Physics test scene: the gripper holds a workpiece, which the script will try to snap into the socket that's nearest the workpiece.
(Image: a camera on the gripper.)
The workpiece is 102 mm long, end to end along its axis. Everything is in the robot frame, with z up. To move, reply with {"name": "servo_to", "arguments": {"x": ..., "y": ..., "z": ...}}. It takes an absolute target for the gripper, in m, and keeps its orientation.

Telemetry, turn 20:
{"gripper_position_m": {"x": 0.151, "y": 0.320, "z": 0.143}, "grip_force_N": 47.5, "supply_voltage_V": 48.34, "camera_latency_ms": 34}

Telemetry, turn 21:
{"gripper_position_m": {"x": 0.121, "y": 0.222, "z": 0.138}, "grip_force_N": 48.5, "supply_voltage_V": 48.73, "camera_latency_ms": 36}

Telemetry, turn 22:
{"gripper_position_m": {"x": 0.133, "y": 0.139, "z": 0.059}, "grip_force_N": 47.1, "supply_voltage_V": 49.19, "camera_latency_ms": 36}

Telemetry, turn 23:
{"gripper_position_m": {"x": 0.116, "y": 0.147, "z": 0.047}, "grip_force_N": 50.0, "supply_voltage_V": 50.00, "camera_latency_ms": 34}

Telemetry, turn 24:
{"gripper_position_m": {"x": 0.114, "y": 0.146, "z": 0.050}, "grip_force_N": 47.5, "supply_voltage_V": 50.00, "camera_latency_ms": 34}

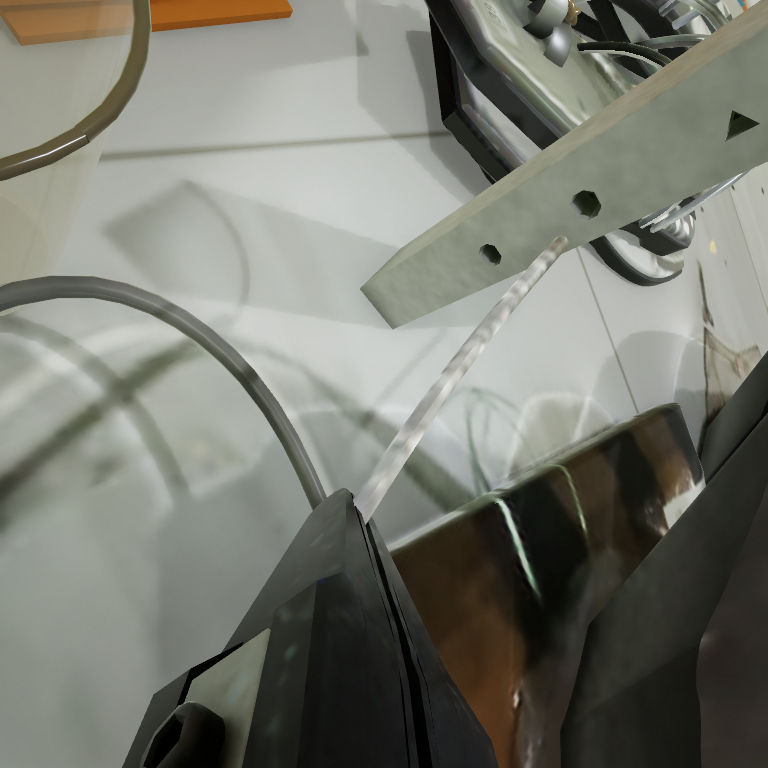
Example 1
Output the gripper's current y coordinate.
0.146

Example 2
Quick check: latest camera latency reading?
34 ms
